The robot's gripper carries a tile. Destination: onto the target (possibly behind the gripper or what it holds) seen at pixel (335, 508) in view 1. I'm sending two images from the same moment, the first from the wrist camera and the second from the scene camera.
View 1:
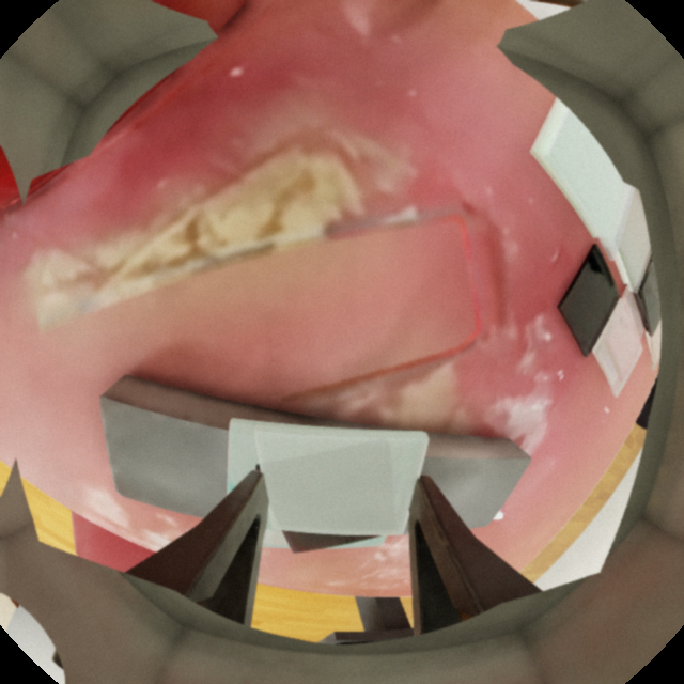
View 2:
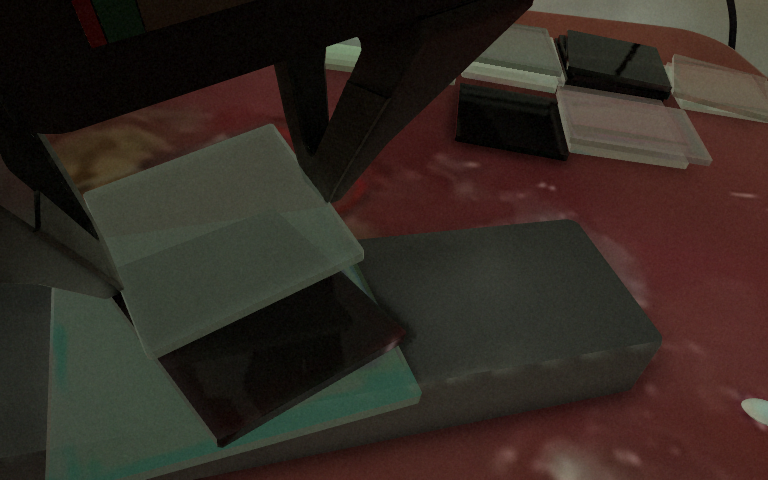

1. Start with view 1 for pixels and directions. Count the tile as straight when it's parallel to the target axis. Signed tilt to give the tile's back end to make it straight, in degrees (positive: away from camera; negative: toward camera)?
-3.4°
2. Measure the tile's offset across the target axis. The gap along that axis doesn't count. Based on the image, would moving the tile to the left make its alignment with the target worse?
No
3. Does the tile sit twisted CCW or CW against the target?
It sits twisted 10.0° CW.
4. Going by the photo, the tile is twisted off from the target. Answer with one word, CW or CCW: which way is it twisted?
CW
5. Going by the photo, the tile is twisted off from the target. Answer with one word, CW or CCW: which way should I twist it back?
CCW
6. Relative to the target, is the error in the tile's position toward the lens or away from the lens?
Toward the lens
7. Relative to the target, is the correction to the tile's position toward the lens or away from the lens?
Away from the lens
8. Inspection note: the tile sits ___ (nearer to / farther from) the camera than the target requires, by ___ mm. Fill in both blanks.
Nearer to, 18.9 mm
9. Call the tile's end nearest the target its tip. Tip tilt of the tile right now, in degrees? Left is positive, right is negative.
-13.1°
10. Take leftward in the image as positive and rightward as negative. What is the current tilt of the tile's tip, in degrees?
-13.1°
